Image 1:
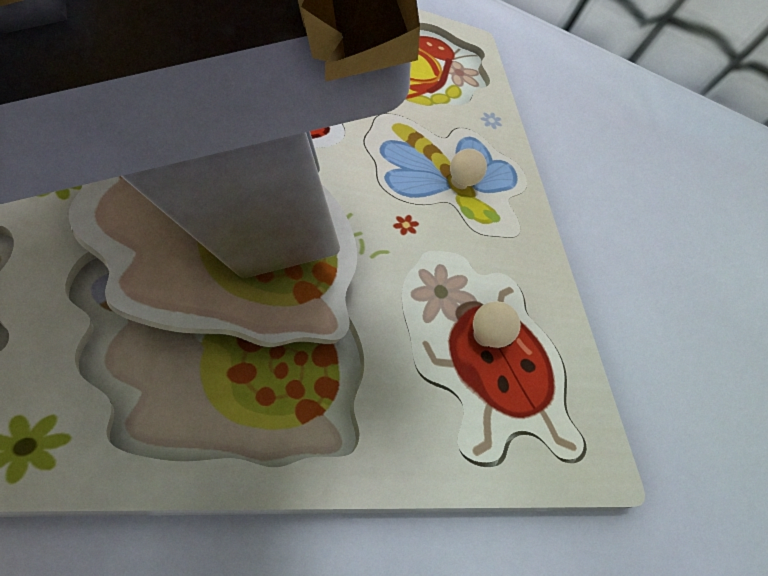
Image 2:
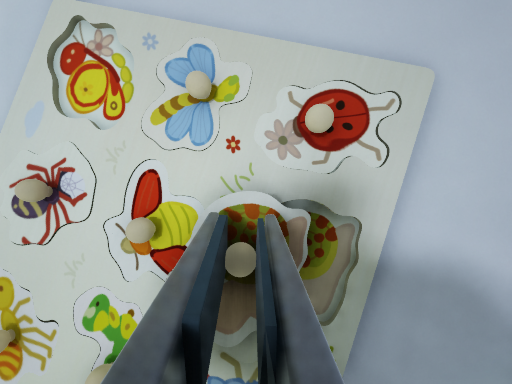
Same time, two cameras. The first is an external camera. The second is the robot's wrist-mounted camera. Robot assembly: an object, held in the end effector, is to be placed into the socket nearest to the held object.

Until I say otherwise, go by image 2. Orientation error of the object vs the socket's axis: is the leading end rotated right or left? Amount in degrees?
left, 9°
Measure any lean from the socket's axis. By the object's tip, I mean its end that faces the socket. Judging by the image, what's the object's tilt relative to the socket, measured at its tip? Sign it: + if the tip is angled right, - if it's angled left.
-9°
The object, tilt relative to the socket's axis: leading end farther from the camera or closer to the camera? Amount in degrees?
farther, 7°
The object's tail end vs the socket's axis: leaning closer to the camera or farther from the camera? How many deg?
closer, 7°
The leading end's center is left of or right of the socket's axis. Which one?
left
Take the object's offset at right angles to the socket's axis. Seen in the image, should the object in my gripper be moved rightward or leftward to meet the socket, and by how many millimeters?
Rightward, 23.0 mm
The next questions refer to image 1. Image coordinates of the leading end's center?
[213, 230]
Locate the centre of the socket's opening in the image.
[217, 345]
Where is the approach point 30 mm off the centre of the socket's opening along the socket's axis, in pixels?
[219, 273]
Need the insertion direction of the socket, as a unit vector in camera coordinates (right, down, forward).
[-0.30, 0.53, 0.80]
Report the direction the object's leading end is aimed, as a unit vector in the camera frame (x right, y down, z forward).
[-0.42, 0.37, 0.83]
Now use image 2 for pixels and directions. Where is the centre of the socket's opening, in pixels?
[291, 271]
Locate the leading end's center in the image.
[236, 270]
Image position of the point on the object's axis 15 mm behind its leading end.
[235, 280]
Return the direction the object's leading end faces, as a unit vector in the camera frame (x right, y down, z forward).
[-0.05, 0.15, 0.99]
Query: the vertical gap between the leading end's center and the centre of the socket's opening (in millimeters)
12.6 mm
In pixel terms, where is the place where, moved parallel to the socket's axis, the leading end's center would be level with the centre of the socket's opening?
[242, 262]
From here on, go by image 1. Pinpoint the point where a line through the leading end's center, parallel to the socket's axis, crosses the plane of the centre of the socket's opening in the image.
[213, 261]
